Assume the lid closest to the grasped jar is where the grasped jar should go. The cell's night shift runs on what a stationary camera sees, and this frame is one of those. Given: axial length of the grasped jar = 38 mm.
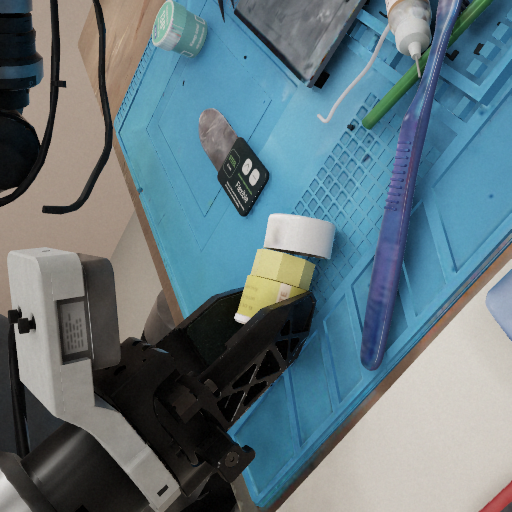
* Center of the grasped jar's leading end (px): (286, 256)
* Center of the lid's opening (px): (296, 253)
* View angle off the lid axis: 87.2°
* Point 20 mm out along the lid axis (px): (290, 291)
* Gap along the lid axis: 3 mm
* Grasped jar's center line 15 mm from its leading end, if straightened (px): (281, 285)
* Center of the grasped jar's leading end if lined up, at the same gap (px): (295, 258)
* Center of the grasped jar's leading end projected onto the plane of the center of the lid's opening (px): (287, 251)
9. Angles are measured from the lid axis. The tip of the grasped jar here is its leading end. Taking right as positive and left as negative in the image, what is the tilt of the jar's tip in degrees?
5.8°
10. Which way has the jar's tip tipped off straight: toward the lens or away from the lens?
Away from the lens, by 3.8°.
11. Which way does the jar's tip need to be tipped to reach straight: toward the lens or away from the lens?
Toward the lens, by 3.8°.
